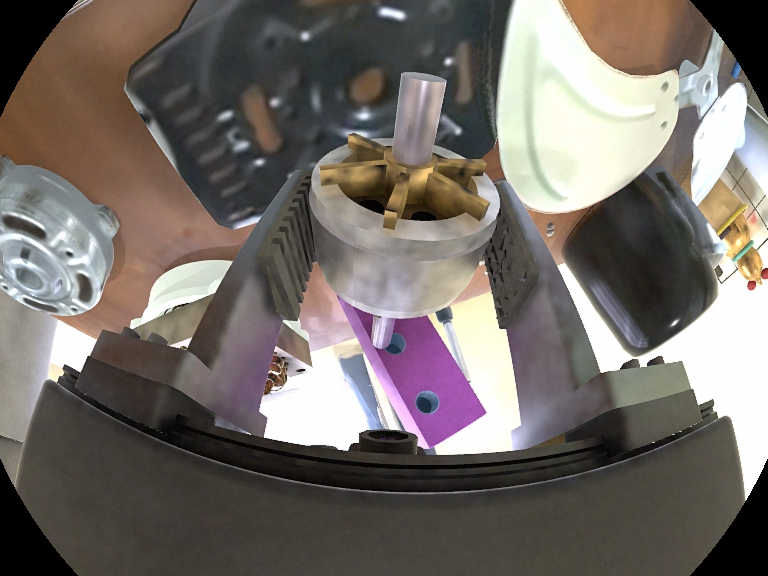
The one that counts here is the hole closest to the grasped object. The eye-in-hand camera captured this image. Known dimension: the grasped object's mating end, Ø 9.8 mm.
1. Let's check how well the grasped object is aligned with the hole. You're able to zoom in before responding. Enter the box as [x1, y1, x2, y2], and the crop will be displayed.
[310, 280, 410, 380]
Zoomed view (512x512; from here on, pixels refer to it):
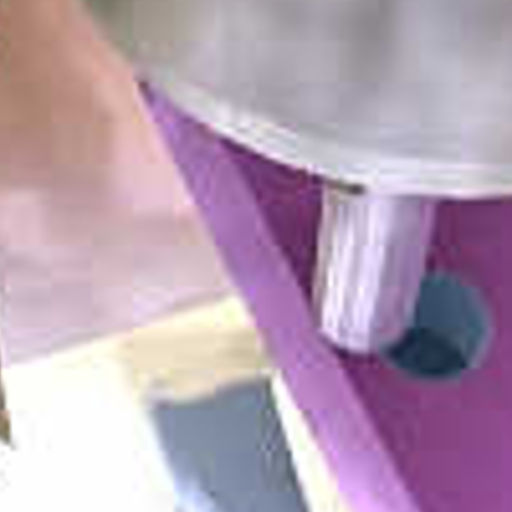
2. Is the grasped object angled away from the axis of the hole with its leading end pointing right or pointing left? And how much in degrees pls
0 degrees
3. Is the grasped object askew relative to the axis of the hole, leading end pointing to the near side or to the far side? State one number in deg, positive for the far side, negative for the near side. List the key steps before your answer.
If it were straight, the grasped object would be seen about 21° from end-on
It's seen about 27° from end-on
Its back end leans 27 - 21 = 6° to the far side, so its leading end points to the near side
=> -6
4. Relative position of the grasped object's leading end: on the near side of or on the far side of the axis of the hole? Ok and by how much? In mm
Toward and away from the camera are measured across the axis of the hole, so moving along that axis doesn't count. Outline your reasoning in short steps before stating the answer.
Leading end at (362, 307), hole at (431, 326)
Gap along the axis ≈ 9.2 mm
Pushed straight in, it lands at (358, 338)
Its miss has a component of 26.7 px to the near side
Scale that way ≈ 8.81 px/mm
Offset = 26.7 / 8.81 = 3.0 mm
=> near side, 3.0 mm
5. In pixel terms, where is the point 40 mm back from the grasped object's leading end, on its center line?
(402, 71)
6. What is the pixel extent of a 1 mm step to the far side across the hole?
8.8
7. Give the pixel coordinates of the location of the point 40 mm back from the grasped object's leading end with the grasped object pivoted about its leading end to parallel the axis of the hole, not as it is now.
(390, 115)
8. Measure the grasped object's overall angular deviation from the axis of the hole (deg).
6 degrees
